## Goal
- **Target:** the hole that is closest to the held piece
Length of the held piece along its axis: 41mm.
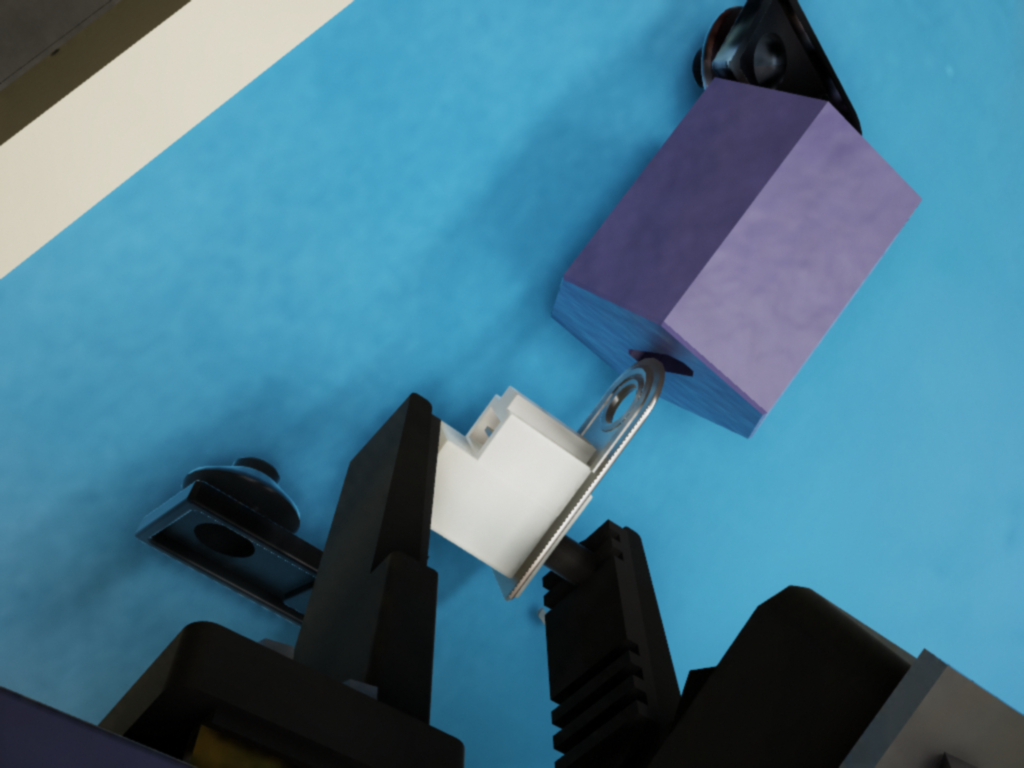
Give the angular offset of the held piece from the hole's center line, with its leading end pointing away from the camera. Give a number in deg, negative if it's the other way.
-9

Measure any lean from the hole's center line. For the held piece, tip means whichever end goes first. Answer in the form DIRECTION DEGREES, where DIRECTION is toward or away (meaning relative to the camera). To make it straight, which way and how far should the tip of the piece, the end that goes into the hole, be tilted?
away 9

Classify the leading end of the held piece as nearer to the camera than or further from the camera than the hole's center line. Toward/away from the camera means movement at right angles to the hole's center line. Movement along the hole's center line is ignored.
Nearer
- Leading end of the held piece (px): (657, 360)
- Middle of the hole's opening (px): (659, 362)
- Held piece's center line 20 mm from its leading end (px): (578, 467)
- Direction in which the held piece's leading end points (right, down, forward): [0.59, -0.81, -0.07]
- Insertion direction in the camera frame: [0.60, -0.79, 0.10]

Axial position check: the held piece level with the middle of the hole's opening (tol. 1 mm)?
Yes
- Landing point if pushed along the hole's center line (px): (659, 358)
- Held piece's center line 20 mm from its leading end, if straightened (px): (577, 467)
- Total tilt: 9°
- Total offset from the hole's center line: 3 mm
